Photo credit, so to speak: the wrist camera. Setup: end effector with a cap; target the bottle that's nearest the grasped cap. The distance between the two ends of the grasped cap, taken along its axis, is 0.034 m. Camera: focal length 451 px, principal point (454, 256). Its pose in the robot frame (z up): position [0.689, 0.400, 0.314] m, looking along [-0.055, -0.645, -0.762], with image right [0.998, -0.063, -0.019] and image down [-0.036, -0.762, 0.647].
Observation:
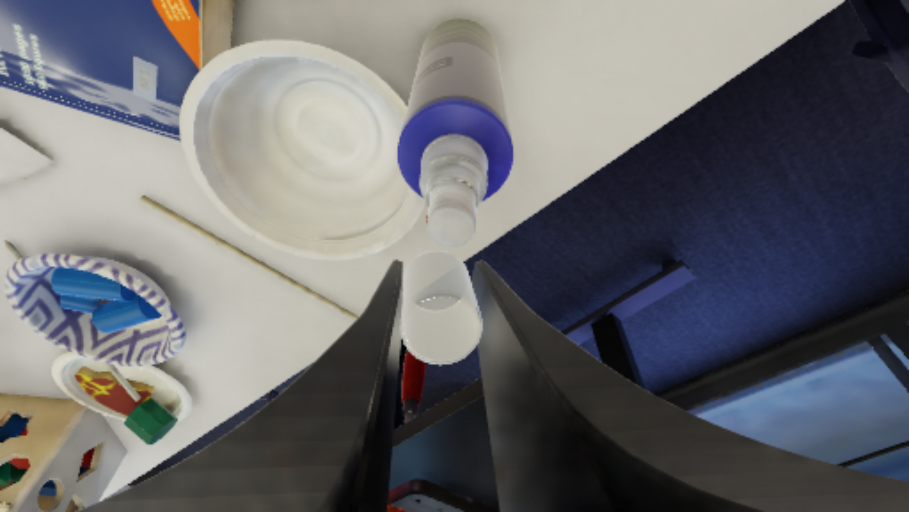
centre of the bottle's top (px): (451, 229)
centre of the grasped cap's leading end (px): (436, 281)
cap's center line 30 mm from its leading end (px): (441, 323)
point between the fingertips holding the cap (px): (436, 268)
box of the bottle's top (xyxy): [426, 208, 475, 248]
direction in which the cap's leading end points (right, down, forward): [-0.08, -0.32, 0.94]
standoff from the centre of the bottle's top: 18.1 mm
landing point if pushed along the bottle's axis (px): (438, 247)
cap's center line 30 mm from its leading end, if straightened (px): (430, 355)
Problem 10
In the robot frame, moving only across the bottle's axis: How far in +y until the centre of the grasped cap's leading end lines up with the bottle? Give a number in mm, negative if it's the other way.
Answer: 7.9
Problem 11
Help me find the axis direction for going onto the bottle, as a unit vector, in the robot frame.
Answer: [0.00, 0.00, -1.00]
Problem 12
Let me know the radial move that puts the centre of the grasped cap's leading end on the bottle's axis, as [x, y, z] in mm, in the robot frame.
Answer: [5.1, 7.9, 0.0]
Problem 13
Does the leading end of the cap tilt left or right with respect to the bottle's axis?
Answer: left
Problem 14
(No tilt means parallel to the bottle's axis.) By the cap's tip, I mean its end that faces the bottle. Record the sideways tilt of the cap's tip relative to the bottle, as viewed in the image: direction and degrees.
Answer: Left, 5°
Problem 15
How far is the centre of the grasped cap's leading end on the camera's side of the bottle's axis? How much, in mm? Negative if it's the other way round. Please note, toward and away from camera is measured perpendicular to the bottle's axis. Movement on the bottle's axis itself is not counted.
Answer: -8.4
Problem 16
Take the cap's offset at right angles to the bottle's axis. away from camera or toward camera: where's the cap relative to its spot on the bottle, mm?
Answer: away from camera, 8.4 mm
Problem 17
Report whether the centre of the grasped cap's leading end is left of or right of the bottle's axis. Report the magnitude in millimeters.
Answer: left, 4.1 mm
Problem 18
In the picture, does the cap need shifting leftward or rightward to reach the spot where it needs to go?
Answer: It needs shifting rightward.
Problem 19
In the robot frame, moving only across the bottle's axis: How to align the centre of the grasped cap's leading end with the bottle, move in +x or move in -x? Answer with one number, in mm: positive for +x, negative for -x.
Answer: 5.1
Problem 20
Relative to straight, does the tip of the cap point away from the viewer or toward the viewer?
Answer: away
